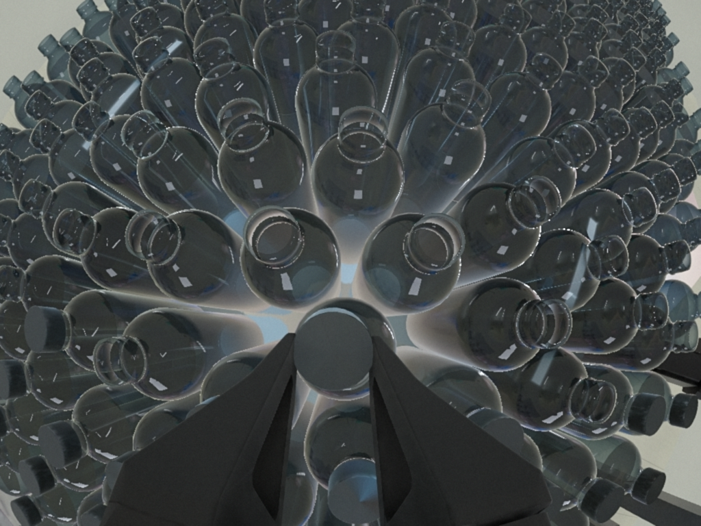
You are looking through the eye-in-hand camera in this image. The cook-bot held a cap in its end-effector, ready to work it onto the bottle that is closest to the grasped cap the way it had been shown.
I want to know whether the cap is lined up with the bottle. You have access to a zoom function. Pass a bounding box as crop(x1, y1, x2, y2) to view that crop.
crop(240, 280, 400, 440)
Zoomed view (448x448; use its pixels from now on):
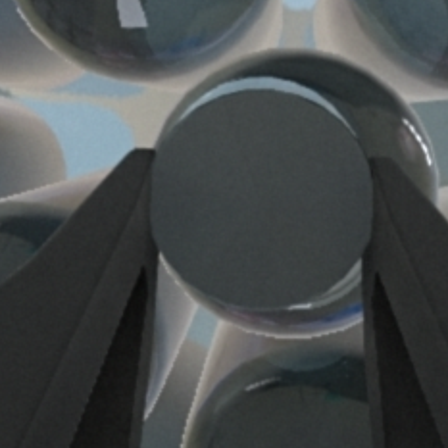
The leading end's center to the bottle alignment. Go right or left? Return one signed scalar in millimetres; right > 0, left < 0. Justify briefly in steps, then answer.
Leading end at [261, 177], bottle at [296, 229]
Gap along the axis ≈ 5.1 mm
Pushed straight on, it lands at [262, 174]
Its miss has a component of 34.0 px left
Scale that way ≈ 6.93 px/mm
Offset = 34.0 / 6.93 = 4.9 mm
So: 4.9
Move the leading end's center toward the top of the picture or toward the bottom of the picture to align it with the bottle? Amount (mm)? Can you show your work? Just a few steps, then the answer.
Leading end at [261, 177], bottle at [296, 229]
Gap along the axis ≈ 5.1 mm
Pushed straight on, it lands at [262, 174]
Its miss has a component of 55.0 px toward the top of the picture
Scale that way ≈ 6.8 px/mm
Offset = 55.0 / 6.8 = 8.1 mm
So: Down, 8.1 mm
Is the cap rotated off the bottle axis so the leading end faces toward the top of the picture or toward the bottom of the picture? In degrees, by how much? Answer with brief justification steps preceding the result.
Leading end at [261, 177]
10 mm back along its center line: [261, 192]
If it were straight, that would be at [260, 182]
The difference has a component of 9.4 px toward the bottom of the picture
At about 7.74 px/mm, that's 9.4 / 7.74 = 1.2 mm
Its back end leans asin(1.2 / 10) = 7° that way, so its leading end points toward the top of the picture
So: Up, 7 degrees
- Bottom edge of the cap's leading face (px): [262, 272]
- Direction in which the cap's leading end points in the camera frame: [-0.05, 0.06, 1.00]
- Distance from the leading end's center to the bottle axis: 9.5 mm
